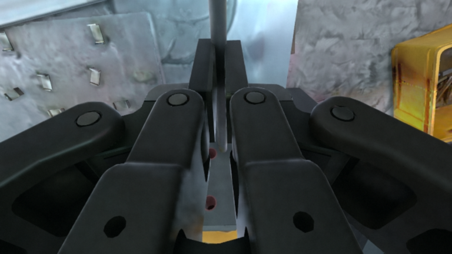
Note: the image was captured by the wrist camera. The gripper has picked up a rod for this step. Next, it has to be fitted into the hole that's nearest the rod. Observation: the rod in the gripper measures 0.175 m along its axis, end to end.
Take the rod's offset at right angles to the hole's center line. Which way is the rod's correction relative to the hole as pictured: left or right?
Left

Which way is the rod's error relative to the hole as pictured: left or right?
Right

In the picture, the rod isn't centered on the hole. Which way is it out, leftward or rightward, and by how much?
Rightward, 9.6 mm

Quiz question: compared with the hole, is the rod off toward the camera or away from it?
Away from it

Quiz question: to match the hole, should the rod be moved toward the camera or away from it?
Toward it
